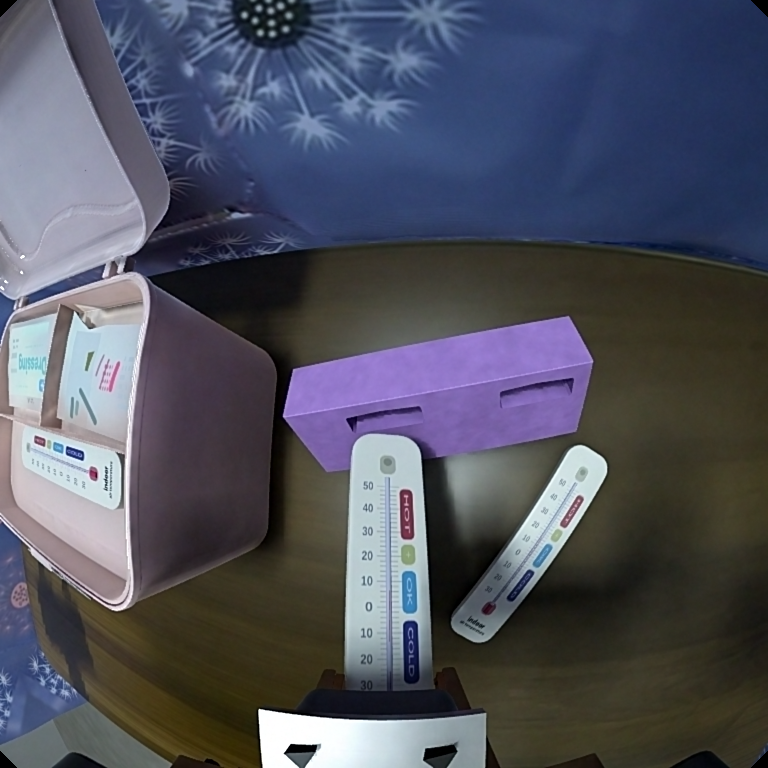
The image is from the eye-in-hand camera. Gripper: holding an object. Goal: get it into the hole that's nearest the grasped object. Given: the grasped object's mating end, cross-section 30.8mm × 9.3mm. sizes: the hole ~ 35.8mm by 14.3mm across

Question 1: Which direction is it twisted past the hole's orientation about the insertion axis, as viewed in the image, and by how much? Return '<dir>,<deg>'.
clockwise,24.3
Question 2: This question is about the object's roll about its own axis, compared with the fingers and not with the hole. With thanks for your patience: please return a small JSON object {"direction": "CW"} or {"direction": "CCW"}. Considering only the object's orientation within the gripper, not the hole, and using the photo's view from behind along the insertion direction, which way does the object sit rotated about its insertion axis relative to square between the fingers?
{"direction": "CW"}
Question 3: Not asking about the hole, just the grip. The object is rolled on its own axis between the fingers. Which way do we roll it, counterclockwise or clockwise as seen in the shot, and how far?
Counterclockwise, 11.3°
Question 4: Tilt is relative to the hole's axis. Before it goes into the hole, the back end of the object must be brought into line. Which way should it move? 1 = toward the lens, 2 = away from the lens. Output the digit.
1
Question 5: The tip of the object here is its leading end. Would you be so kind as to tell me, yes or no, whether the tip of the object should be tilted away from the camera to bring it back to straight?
Yes
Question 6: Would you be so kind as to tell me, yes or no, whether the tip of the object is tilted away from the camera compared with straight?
No
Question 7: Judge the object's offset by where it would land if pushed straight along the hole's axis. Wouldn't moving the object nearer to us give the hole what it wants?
Yes
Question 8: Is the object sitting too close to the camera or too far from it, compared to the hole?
Too far
